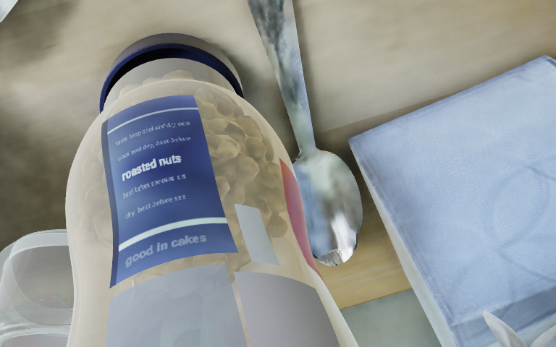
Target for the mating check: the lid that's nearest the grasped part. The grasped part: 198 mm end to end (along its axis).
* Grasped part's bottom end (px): (173,119)
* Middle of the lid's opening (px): (174,113)
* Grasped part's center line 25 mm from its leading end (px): (179,152)
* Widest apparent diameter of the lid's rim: 138 px
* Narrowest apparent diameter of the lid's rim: 122 px
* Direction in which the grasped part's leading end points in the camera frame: [-0.24, -0.61, 0.75]
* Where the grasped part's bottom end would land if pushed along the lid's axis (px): (174,113)
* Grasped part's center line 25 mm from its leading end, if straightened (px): (172,146)
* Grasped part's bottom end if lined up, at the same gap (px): (173,120)

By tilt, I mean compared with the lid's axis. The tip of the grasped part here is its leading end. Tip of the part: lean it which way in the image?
Right

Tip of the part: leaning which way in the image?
Left

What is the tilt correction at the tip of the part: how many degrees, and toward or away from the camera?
6° away from the camera
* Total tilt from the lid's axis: 9 degrees
